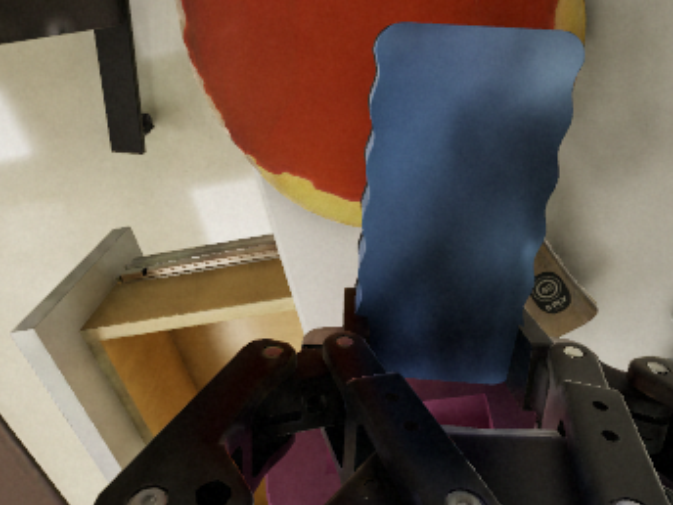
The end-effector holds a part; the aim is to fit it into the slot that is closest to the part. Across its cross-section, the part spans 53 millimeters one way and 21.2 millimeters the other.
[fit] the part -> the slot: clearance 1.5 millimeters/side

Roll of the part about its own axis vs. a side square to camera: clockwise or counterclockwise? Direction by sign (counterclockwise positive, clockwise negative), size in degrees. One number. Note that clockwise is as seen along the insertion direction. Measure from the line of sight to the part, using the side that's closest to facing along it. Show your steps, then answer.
Across its leading end, its midline runs from (359, 355) to (494, 366)
Square to the camera, that would run from (360, 347) to (496, 375)
So it's rolled about 12° counterclockwise
So: +12
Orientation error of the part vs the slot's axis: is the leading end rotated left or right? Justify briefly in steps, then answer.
Leading end at (426, 360)
50 mm back along its center line: (445, 226)
If it were straight, that would be at (400, 237)
The difference has a component of 47.8 px right
At about 3.34 px/mm, that's 47.8 / 3.34 = 14.3 mm
Its back end leans asin(14.3 / 50) = 17° that way, so its leading end points left
So: Left
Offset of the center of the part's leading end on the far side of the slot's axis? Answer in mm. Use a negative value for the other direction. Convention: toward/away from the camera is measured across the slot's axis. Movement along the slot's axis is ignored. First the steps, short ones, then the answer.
Leading end at (426, 360), slot at (407, 432)
Gap along the axis ≈ 15.5 mm
Pushed straight in, it lands at (433, 392)
Its miss has a component of 34.4 px away from the camera
Scale that way ≈ 2.39 px/mm
Offset = 34.4 / 2.39 = 14.4 mm
So: +14.4
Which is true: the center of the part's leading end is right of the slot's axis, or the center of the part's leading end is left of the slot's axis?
Right
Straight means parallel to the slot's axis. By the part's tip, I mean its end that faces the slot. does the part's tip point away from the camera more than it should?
no
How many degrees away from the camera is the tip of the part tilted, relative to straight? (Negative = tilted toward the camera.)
-5°
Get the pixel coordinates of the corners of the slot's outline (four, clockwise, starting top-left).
(329, 412), (485, 393), (502, 457), (323, 474)
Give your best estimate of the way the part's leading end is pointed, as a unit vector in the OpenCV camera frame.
[-0.05, 0.93, 0.36]
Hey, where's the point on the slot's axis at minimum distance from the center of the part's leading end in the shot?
(399, 400)
